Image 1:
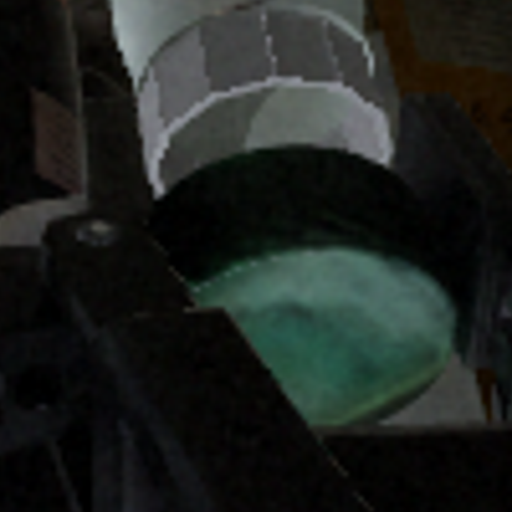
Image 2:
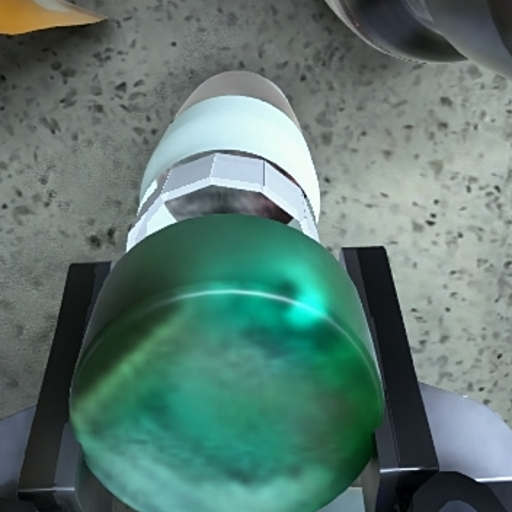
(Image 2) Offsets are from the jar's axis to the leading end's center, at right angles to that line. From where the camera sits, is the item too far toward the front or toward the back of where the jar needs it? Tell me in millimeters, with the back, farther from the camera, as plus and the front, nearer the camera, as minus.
+0.9 mm
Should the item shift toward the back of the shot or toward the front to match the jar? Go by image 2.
Toward the front
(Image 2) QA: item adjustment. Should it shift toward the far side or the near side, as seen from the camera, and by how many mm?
Near side, 0.9 mm
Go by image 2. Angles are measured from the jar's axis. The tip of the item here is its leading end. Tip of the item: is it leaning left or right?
Left.
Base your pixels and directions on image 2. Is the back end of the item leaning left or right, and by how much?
Right, 2°
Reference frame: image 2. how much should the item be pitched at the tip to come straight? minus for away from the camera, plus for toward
-6°
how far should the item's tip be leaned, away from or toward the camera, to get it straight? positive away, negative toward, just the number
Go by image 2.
+6°
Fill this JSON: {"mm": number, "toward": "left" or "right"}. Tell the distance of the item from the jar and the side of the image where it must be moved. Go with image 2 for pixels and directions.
{"mm": 2.2, "toward": "left"}
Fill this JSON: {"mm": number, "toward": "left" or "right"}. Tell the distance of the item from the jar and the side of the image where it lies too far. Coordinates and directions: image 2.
{"mm": 2.2, "toward": "right"}
